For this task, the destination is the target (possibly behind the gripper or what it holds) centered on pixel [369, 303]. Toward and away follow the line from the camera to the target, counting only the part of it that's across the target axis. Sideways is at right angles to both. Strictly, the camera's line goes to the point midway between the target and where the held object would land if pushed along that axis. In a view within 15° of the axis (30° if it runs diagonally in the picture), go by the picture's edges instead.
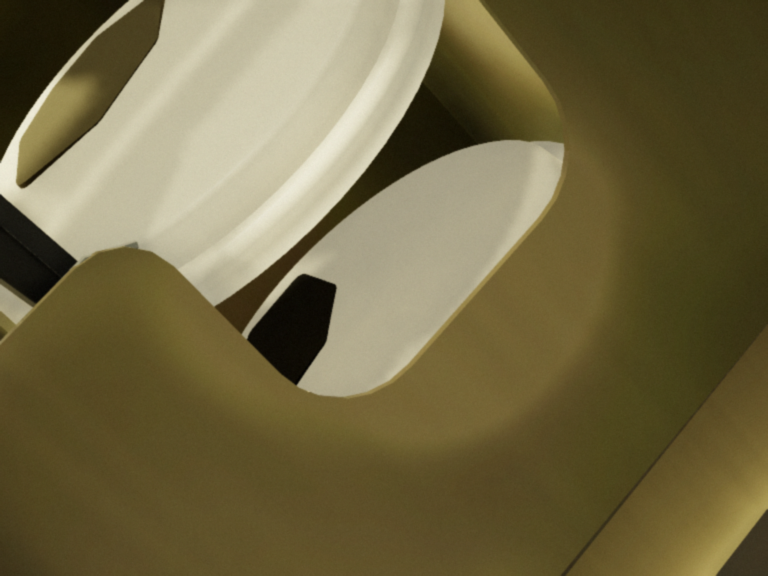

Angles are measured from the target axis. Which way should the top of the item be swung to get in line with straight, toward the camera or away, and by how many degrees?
Away from the camera, 11°

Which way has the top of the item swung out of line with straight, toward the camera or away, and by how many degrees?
Toward the camera, 11°

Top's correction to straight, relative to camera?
11° away from the camera.
